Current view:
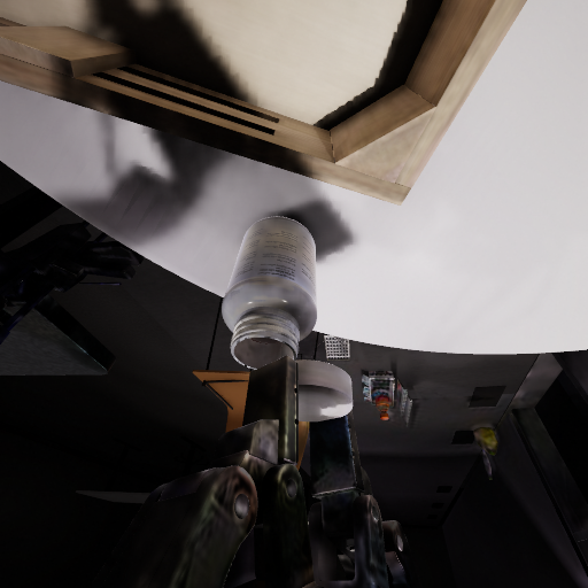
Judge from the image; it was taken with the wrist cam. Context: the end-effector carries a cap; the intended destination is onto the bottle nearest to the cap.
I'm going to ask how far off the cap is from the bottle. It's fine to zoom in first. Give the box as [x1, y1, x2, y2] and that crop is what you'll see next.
[140, 230, 420, 510]
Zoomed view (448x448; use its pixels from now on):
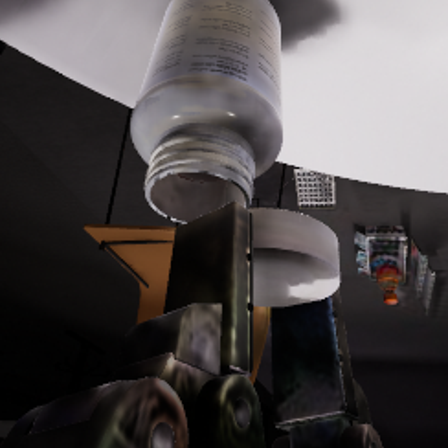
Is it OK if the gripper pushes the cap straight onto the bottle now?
Not yet. Move the cap 22.5 mm left and 5.9 mm away from the camera. Then push it straight on.
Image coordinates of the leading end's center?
(267, 244)
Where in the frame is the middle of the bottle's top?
(197, 200)
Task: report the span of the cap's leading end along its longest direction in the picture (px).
139 px
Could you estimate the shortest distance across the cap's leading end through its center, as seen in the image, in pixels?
65 px
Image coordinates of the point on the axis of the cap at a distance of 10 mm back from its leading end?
(266, 278)
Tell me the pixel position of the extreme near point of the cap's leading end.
(275, 208)
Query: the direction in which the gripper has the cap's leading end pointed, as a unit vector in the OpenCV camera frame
[0.06, -0.71, 0.70]
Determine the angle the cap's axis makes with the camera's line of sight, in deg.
64 deg
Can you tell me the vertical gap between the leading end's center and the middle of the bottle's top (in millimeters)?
16.2 mm
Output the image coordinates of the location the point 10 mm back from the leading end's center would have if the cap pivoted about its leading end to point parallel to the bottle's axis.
(267, 278)
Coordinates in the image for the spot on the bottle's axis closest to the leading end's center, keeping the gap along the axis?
(190, 247)
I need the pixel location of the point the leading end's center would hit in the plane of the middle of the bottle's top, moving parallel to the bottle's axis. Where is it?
(268, 195)
